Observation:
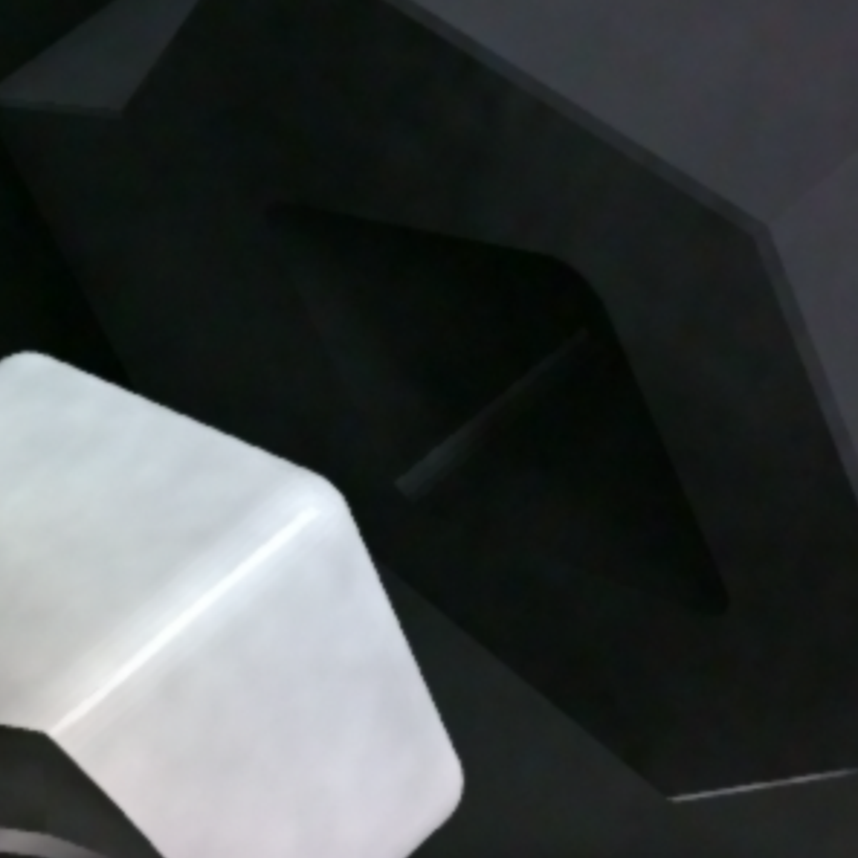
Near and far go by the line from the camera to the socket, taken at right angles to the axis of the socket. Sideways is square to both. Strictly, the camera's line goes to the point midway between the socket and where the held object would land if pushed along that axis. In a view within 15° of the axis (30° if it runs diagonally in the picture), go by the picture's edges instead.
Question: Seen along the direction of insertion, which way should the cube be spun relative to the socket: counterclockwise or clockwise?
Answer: It should be spun counterclockwise.
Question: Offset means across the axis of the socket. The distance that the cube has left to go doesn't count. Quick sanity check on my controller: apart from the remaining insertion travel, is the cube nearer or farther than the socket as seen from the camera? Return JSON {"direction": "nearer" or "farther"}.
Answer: {"direction": "nearer"}
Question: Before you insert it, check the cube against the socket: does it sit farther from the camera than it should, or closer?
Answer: Closer
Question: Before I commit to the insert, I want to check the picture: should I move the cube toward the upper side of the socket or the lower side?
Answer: Move it toward the lower side in the picture.
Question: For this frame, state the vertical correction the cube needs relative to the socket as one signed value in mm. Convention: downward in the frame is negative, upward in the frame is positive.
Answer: -2.0 mm
